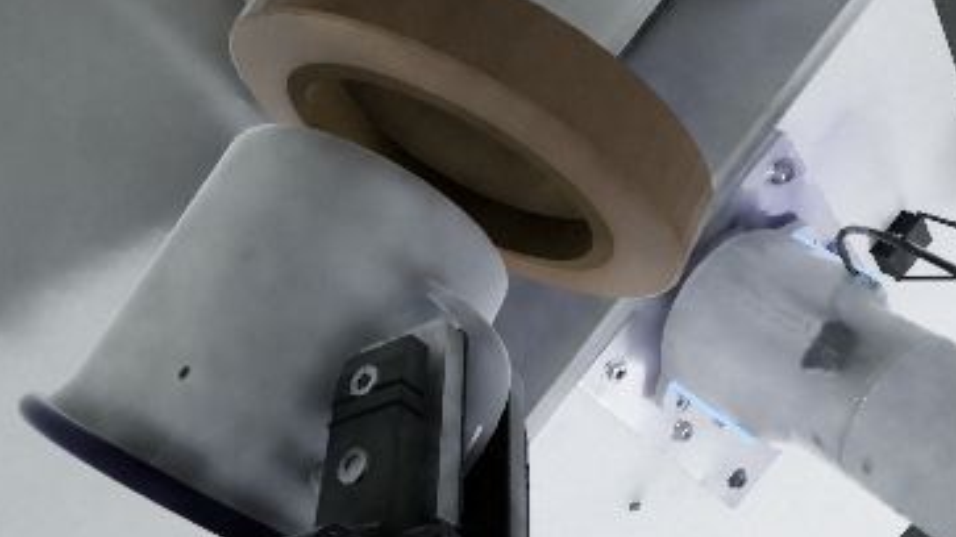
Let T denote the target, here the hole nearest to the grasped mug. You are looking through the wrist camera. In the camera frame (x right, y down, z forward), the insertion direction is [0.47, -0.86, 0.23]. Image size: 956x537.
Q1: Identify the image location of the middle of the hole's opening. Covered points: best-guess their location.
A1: [445, 179]
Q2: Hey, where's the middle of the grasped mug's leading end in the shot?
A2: [376, 212]
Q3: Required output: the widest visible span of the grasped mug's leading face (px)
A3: 292 px
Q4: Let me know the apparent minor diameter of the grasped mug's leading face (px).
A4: 97 px
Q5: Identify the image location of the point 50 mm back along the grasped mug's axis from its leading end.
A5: [279, 379]
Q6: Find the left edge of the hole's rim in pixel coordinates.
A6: [305, 98]
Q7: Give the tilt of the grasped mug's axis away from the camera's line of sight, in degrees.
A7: 71°
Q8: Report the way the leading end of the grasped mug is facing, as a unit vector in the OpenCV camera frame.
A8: [0.44, -0.83, 0.33]
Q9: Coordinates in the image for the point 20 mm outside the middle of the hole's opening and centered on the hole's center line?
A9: [409, 244]
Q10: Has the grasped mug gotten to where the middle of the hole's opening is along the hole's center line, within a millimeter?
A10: no
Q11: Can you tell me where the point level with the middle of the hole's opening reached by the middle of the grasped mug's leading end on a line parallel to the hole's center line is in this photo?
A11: [403, 165]
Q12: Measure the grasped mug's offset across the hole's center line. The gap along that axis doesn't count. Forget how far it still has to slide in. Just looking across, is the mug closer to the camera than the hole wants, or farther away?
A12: farther away
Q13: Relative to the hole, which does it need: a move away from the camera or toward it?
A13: toward
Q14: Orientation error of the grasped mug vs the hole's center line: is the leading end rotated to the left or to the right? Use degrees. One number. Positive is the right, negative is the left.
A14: 0
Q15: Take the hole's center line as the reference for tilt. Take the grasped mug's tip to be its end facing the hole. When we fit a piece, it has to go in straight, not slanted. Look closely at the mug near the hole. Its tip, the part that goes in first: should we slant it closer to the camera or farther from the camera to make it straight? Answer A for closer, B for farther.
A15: A
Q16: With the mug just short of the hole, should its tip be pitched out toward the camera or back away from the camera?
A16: Out toward the camera
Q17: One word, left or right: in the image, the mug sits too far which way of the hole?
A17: left
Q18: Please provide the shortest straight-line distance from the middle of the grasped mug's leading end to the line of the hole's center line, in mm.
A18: 14.2 mm
